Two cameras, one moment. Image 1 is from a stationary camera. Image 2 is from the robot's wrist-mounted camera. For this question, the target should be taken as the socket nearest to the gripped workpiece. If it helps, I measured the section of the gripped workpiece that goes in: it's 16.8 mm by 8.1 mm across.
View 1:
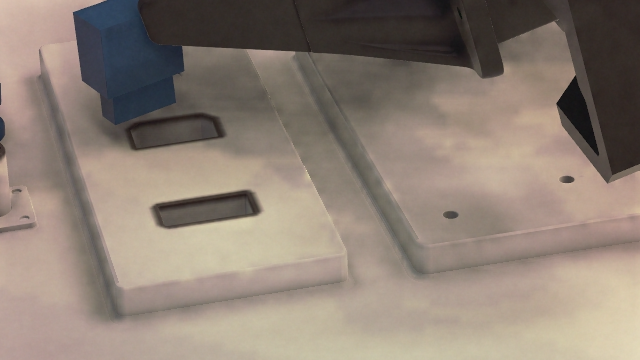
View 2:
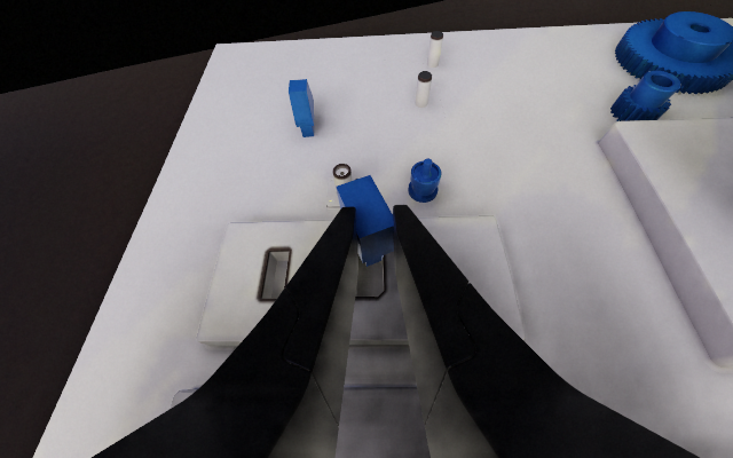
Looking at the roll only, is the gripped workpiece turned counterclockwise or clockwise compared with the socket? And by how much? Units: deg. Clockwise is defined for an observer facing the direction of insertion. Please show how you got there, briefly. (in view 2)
Across its leading end, its midline runs from (358,248) to (377,240)
Matched to the socket, that would run from (357,244) to (378,244)
So it's rolled about 22° counterclockwise
So: Counterclockwise, 22 degrees
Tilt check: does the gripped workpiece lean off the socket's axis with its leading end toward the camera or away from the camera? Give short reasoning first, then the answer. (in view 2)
If it were straight, the gripped workpiece would be seen about 26° from end-on
It's seen about 28° from end-on
Its back end leans 28 - 26 = 2° away from the camera, so its leading end points toward the camera
So: Toward
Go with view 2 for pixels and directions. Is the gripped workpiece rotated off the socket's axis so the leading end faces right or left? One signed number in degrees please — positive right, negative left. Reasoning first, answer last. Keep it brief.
Leading end at (368,244)
20 mm back along its center line: (366,215)
If it were straight, that would be at (365,217)
The difference has a component of 0.6 px right
At about 3.09 px/mm, that's 0.6 / 3.09 = 0.2 mm
Its back end leans asin(0.2 / 20) = 1° that way, so its leading end points left
So: -1
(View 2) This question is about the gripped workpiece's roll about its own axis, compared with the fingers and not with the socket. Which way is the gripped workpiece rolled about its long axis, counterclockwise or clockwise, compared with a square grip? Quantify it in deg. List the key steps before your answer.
Across its leading end, its midline runs from (358,248) to (377,240)
Square in the fingers, that would run from (357,244) to (378,244)
So it's rolled about 21° counterclockwise
So: Counterclockwise, 21 degrees
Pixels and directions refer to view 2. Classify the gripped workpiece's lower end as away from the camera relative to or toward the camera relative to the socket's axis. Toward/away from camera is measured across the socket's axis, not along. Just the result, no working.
Away
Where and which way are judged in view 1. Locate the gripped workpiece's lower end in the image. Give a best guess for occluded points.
(137,107)
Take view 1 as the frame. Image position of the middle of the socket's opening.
(173,130)
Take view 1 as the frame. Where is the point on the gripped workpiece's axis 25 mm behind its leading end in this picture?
(126,10)
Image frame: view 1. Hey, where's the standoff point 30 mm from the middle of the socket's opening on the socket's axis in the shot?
(166,15)
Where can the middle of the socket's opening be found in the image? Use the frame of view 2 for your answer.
(369,271)
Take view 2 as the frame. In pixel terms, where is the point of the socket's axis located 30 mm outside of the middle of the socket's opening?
(365,235)
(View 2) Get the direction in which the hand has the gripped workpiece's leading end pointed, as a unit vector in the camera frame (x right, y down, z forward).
[0.04, 0.51, 0.86]
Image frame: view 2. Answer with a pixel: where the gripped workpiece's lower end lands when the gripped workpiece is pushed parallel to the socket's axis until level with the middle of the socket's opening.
(369,252)
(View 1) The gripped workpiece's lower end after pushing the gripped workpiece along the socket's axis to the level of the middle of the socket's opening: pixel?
(139,135)
